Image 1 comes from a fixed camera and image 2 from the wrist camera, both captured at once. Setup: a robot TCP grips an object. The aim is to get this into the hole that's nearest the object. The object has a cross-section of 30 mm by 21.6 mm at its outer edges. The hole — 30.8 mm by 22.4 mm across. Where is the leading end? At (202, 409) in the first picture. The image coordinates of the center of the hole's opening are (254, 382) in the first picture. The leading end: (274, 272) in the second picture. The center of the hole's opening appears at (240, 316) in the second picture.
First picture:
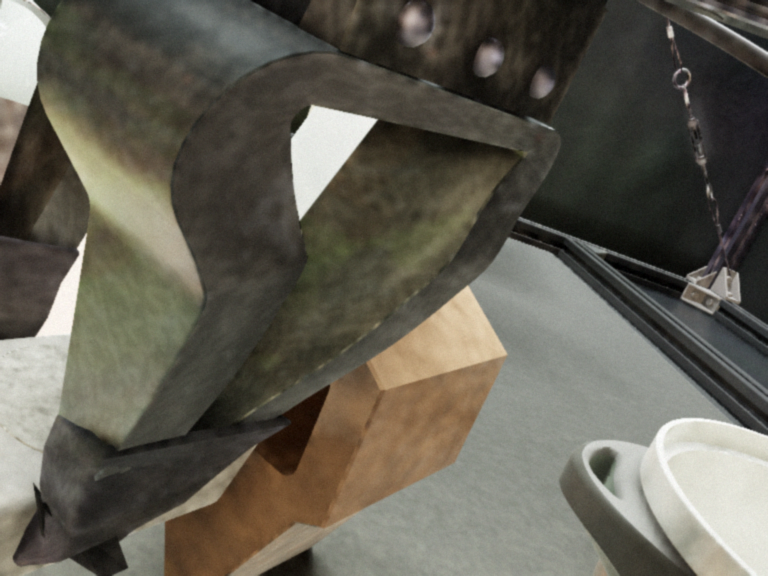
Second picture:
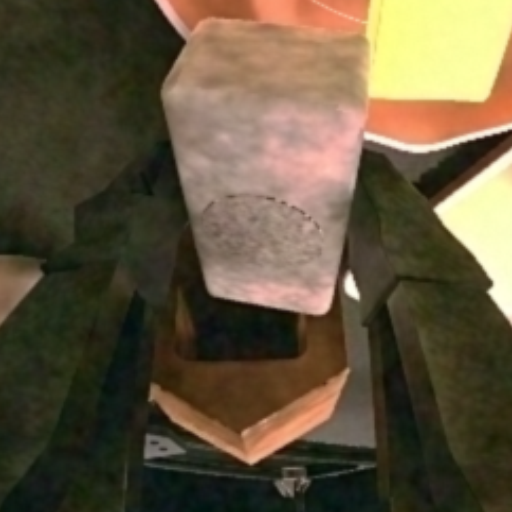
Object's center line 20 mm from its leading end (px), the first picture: (111, 430)
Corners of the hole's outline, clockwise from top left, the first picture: (219, 288), (335, 375), (291, 482), (184, 388)
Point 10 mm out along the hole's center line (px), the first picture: (212, 391)
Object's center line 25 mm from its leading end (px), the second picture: (273, 211)
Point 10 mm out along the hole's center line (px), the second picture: (237, 297)
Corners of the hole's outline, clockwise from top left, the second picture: (179, 277), (302, 273), (308, 358), (173, 361)
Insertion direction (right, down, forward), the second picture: [0.01, 0.62, 0.79]
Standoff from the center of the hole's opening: 1.0 mm
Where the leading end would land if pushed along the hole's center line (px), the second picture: (274, 274)
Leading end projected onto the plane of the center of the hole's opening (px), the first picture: (206, 408)
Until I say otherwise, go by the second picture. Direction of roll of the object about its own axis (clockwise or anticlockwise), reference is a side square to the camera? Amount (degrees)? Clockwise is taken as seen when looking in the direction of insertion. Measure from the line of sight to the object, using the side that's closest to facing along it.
Clockwise, 11.8°
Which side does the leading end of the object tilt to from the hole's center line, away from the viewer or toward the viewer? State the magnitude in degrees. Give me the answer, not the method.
Away, 0.4°
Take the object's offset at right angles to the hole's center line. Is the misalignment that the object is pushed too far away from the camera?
Yes
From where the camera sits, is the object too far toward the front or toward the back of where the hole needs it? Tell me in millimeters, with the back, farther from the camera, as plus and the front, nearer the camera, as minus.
+11.0 mm
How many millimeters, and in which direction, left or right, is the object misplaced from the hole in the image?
9.0 mm, right
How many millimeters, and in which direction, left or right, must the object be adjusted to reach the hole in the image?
9.0 mm, left
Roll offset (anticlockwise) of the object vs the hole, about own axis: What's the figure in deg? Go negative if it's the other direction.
-13.4
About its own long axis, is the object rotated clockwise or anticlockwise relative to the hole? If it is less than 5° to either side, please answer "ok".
Clockwise
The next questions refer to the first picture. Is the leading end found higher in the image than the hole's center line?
No
